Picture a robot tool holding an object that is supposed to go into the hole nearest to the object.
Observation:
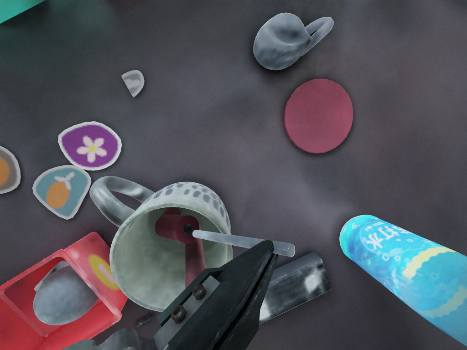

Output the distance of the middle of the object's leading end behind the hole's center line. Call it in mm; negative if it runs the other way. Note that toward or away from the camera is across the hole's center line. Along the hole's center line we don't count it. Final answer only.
3
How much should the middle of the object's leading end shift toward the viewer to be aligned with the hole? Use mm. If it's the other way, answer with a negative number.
3
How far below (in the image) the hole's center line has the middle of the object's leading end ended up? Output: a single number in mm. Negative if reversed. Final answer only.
3
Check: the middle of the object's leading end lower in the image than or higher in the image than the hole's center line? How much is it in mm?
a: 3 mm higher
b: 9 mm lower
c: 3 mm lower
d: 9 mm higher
c
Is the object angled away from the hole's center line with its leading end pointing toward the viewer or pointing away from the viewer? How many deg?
away, 1 degree
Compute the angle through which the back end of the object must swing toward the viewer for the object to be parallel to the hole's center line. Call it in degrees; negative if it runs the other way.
-1
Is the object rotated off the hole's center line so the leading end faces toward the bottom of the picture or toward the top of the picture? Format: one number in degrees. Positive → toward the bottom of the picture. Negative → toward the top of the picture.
0
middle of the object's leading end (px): (195, 233)
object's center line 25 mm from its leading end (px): (212, 236)
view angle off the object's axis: 33 degrees
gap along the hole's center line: 8 mm
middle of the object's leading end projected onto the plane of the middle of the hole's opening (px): (190, 232)
